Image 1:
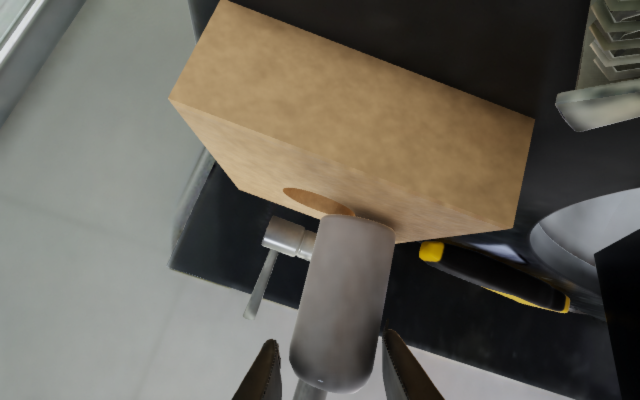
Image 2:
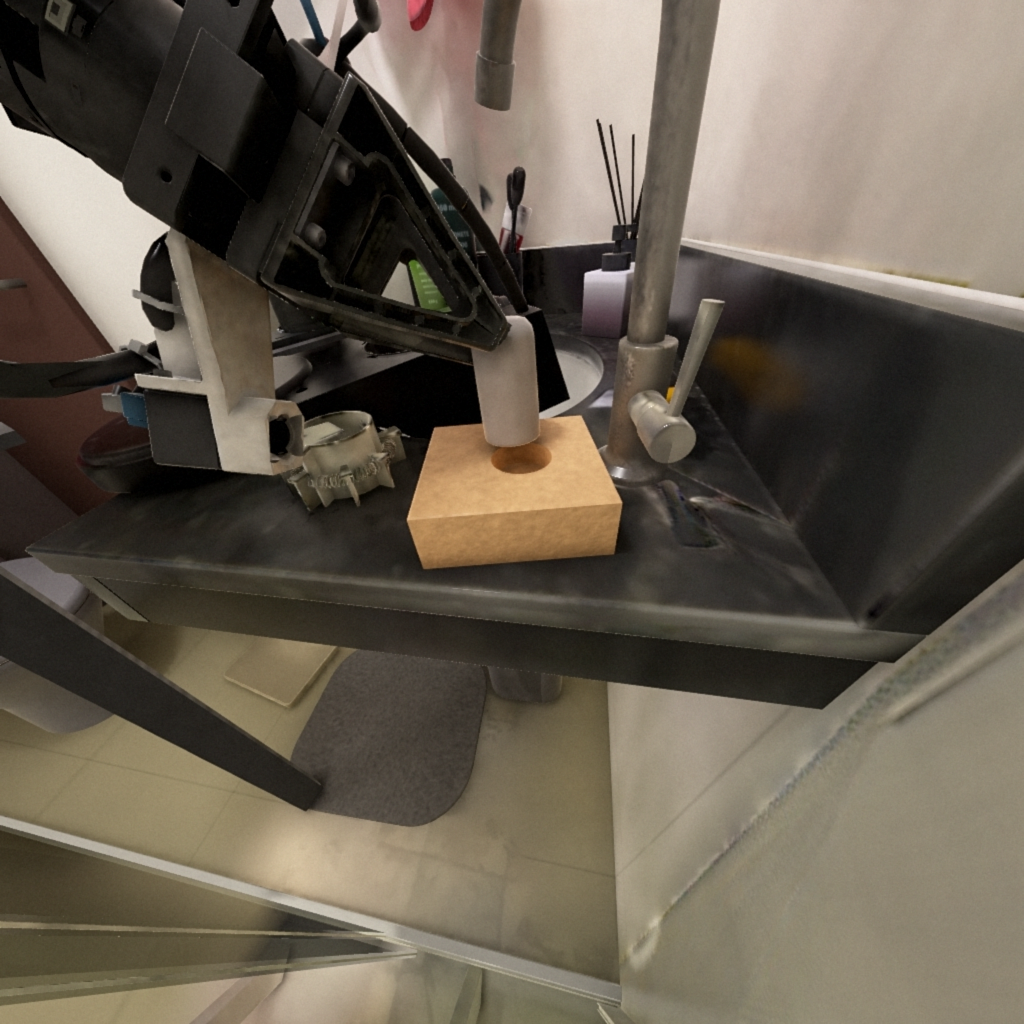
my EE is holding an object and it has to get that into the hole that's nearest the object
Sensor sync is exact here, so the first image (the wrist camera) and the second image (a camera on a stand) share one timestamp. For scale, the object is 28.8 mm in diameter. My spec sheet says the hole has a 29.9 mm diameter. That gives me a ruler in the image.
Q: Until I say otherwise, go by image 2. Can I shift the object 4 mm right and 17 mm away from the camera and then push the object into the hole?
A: Not yet. That move goes the wrong way. Tilt the object's tail end 6° towards the camera, pivoting on its leading end. Move the object 4 mm right and 17 mm towards the camera. Then push it straight in.
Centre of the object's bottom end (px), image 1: [358, 224]
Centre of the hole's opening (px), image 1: [318, 203]
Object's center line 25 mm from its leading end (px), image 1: [344, 291]
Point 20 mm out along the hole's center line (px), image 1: [300, 252]
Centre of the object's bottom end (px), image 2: [512, 436]
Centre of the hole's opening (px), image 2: [521, 457]
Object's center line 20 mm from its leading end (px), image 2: [508, 398]
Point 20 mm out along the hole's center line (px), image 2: [518, 418]
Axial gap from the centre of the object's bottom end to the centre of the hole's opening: 3 mm
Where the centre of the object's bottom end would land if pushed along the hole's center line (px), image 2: [513, 441]
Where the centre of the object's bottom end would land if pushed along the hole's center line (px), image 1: [360, 217]
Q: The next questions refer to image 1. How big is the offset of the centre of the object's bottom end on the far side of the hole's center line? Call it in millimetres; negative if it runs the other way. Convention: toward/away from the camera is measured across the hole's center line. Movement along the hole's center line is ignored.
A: -2
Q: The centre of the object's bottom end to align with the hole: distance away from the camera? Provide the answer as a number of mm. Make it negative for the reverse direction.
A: 2
